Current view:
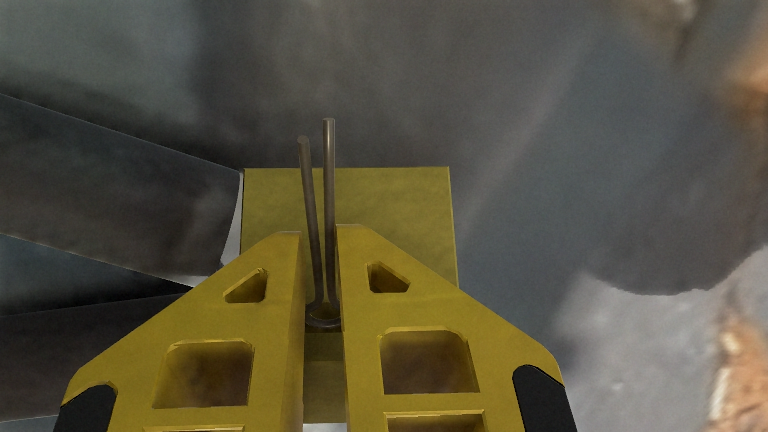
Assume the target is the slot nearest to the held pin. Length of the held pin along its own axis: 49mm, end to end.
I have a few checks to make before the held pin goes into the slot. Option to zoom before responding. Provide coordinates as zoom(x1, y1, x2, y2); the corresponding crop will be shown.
zoom(260, 210, 460, 410)
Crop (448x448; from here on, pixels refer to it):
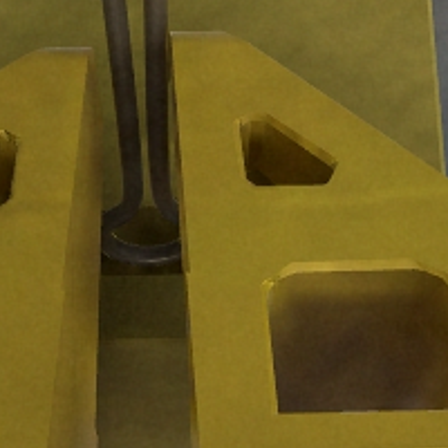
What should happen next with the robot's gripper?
Swing the held pin's rear end 8° toward the camera, pivoting on its leading end. Move the held pin 1.5 mm right and 2.8 mm away from the camera. Then guide it straight in.
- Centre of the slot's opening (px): [170, 239]
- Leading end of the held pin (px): [151, 261]
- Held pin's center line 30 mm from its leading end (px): [134, 17]
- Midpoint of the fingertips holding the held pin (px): [141, 83]
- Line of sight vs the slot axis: 23°
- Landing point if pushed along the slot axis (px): [152, 275]
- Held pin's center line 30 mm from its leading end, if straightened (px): [140, 75]
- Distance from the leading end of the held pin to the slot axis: 3.2 mm
